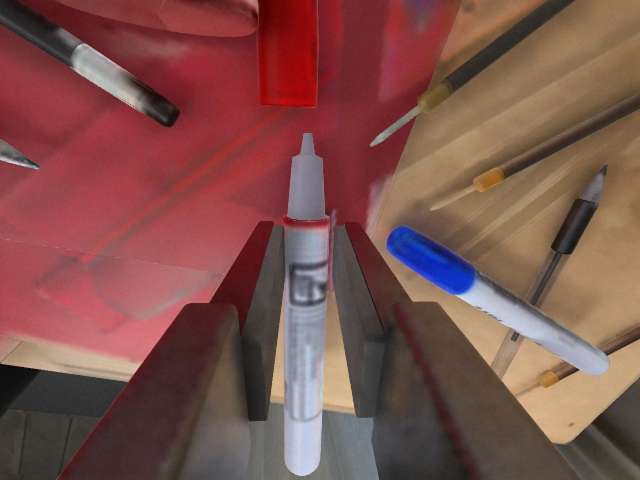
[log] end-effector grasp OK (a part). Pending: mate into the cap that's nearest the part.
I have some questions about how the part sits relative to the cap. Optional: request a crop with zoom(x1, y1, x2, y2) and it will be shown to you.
zoom(230, 50, 430, 250)
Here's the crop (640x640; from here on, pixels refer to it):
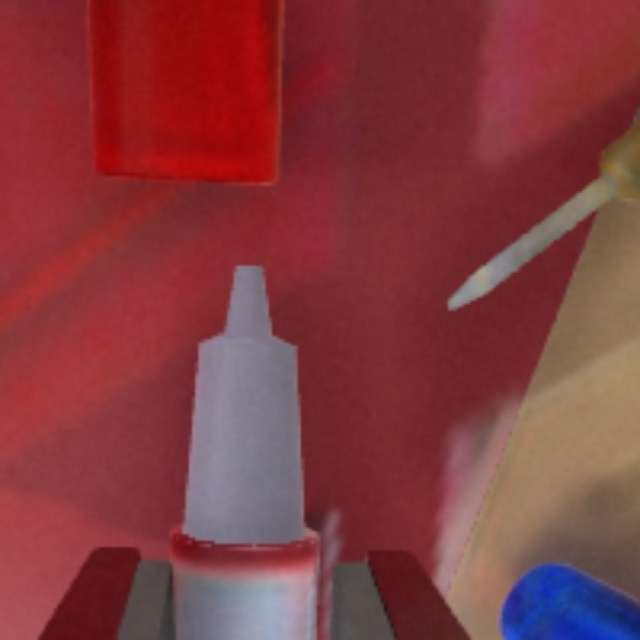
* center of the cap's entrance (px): (187,180)
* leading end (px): (249,266)
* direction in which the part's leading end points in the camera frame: [0.04, -0.96, -0.27]
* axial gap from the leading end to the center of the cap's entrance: 6.8 mm
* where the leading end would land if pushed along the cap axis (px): (252,184)
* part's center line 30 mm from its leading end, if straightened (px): (240,572)
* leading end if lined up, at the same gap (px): (186,262)
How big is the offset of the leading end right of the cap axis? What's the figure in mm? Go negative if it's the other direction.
5.7
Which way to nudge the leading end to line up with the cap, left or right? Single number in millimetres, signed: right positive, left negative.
-5.7
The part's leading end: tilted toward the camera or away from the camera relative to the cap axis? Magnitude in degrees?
away, 9 deg
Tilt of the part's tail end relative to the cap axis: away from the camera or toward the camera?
toward
